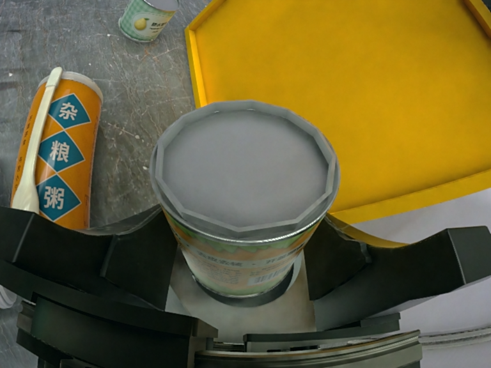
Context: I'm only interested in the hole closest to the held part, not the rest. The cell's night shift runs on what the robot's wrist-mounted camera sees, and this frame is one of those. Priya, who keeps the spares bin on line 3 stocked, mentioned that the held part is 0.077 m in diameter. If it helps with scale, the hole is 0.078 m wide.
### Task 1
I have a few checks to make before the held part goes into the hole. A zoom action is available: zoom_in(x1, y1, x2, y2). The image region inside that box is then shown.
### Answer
zoom_in(100, 88, 380, 368)
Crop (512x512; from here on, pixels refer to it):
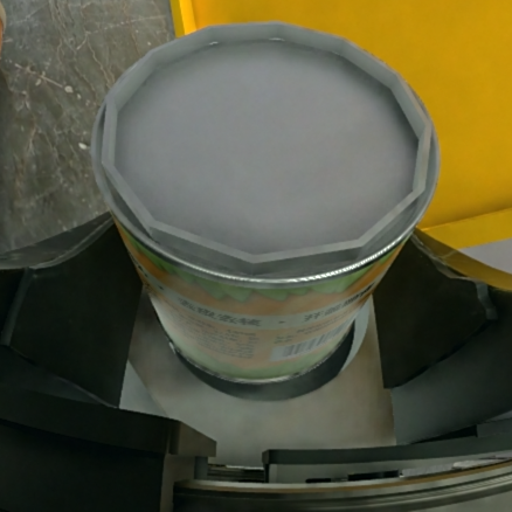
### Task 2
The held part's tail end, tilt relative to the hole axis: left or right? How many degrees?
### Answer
0°
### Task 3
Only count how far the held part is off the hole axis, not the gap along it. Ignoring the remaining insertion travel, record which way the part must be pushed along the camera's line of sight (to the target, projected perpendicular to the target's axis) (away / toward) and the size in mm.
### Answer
Toward, 5 mm
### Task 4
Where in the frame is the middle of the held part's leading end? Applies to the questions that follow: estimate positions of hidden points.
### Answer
(255, 281)
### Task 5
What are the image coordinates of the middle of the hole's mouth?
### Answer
(265, 296)
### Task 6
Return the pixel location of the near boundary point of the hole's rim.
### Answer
(255, 401)
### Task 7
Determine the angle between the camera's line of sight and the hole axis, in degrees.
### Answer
22°
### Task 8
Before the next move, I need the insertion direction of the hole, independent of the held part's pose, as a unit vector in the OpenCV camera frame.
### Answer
[-0.05, 0.62, 0.78]
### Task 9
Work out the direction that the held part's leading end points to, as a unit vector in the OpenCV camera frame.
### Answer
[-0.05, 0.62, 0.78]
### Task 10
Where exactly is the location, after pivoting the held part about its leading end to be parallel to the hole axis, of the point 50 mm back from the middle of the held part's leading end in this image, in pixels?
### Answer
(261, 204)
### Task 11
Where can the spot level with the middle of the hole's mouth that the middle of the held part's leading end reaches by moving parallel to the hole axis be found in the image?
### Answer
(255, 284)
